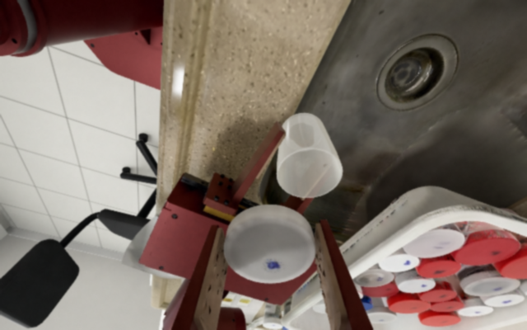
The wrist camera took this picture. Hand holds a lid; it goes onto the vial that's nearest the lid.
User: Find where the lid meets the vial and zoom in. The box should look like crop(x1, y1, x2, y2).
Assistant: crop(160, 100, 360, 300)
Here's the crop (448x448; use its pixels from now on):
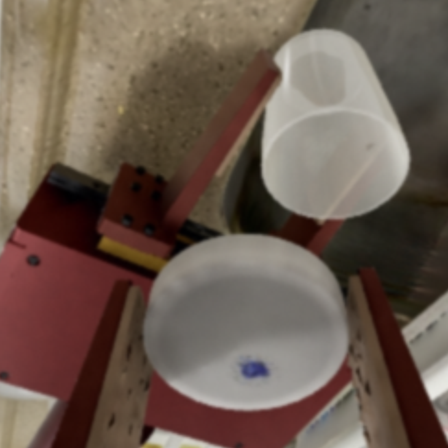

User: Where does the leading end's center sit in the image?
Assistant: (245, 311)

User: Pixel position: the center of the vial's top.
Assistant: (334, 169)

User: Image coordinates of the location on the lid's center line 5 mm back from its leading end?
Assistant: (245, 329)

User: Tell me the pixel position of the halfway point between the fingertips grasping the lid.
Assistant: (246, 313)

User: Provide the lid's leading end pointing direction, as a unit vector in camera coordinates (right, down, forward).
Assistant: [0.02, -0.43, 0.90]

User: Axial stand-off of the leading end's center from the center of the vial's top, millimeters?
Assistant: 38 mm

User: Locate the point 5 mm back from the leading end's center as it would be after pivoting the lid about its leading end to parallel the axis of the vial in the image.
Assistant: (244, 332)

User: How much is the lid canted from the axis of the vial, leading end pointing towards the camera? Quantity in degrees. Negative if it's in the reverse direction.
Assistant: -12

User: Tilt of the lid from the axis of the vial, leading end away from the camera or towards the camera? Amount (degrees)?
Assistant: 12° away

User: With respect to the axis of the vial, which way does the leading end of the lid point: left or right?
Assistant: left

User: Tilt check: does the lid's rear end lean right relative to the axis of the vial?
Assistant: yes

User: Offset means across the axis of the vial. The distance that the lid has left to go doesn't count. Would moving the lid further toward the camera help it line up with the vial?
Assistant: Yes

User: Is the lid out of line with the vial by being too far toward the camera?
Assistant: No

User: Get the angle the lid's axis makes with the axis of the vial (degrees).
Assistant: 13
